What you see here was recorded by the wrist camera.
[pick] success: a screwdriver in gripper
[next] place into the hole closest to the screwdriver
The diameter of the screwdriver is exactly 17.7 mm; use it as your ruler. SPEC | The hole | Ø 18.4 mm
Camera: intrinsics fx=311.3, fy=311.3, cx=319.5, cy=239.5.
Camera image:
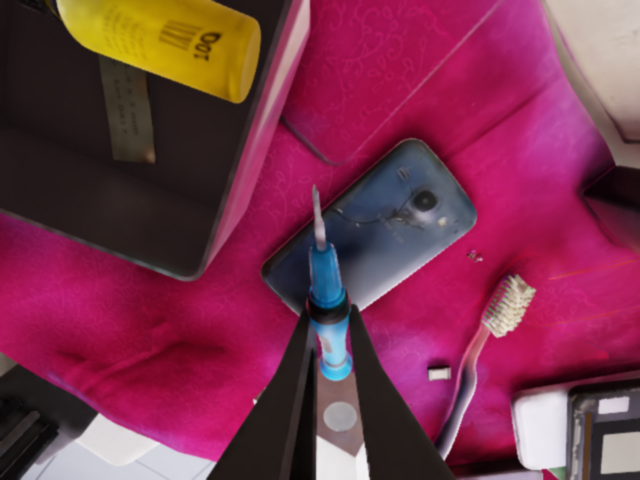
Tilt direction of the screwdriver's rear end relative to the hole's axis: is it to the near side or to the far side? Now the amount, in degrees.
near side, 27°

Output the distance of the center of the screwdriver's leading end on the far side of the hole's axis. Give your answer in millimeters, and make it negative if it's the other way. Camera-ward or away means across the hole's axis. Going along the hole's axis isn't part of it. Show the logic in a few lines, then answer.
Leading end at (335, 363), hole at (340, 415)
Gap along the axis ≈ 31.7 mm
Pushed straight in, it lands at (339, 407)
Its miss has a component of 8.9 px to the far side
Scale that way ≈ 1.56 px/mm
Offset = 8.9 / 1.56 = 5.7 mm
So: 5.7
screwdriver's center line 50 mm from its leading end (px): (330, 320)
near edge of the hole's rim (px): (341, 431)
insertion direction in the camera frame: [0.08, 0.93, 0.37]
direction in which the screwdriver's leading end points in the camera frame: [0.08, 0.66, 0.75]
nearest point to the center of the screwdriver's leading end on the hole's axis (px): (336, 371)
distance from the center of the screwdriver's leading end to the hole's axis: 5.7 mm
